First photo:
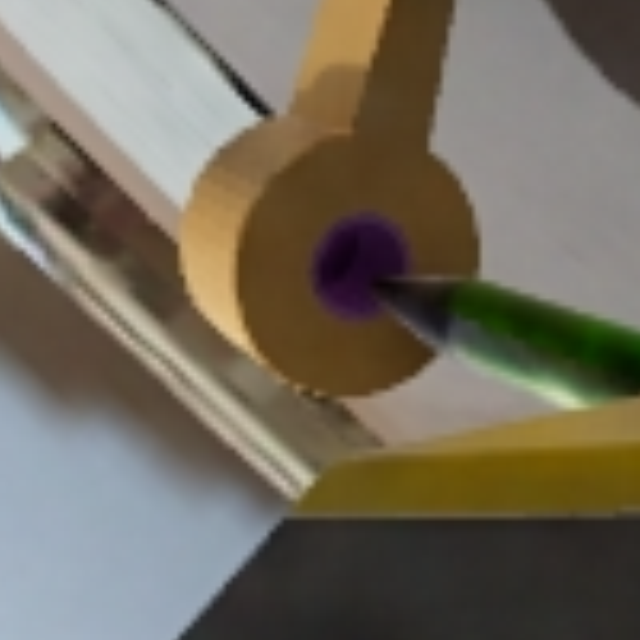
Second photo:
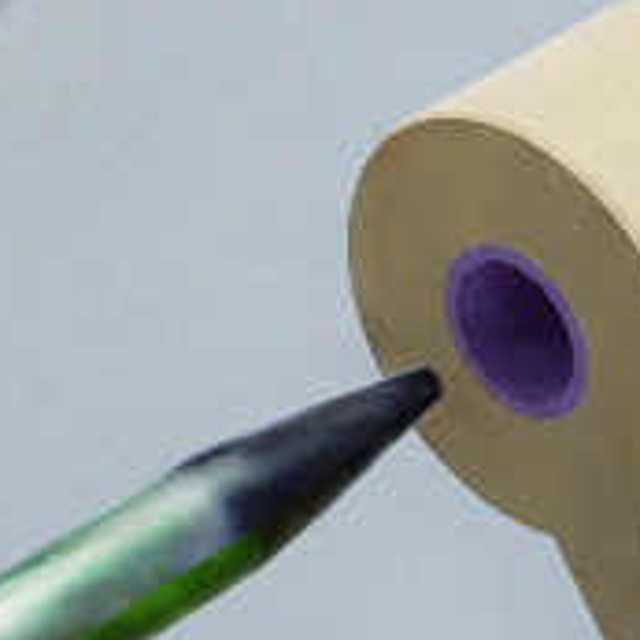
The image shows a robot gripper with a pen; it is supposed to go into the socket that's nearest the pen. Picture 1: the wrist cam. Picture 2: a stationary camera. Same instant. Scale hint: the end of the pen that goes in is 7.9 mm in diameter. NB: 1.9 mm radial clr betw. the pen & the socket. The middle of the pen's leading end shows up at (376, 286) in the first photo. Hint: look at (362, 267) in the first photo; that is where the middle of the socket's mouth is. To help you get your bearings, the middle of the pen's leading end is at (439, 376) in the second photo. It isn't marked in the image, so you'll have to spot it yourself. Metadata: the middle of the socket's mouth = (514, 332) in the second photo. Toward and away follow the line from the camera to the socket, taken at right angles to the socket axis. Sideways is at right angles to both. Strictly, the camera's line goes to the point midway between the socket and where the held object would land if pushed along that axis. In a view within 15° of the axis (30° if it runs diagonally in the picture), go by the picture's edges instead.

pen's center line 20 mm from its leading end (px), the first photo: (468, 320)
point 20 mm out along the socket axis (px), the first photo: (432, 302)
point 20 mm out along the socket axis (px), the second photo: (325, 447)
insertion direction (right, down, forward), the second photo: [0.72, -0.41, 0.56]
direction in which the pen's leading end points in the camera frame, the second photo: [0.76, -0.45, 0.48]
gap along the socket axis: 9.9 mm
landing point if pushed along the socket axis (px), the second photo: (532, 320)
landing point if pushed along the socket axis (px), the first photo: (343, 270)

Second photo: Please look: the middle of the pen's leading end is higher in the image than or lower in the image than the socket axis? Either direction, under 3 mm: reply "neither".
neither

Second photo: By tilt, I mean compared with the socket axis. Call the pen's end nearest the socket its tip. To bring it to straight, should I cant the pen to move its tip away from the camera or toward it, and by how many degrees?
Tip away from the camera, 6°

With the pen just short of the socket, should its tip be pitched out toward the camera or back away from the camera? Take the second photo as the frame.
Back away from the camera

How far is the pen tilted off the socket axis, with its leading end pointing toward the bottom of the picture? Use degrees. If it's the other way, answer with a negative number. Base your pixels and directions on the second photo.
-1

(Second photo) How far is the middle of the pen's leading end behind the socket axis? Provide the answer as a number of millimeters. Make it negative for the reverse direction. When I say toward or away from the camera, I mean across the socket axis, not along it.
-2.6

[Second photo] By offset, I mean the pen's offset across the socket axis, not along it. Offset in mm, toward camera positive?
2.6 mm

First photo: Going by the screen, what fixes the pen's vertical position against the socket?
Bring it higher

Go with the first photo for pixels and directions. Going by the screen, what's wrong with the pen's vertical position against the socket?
It's low
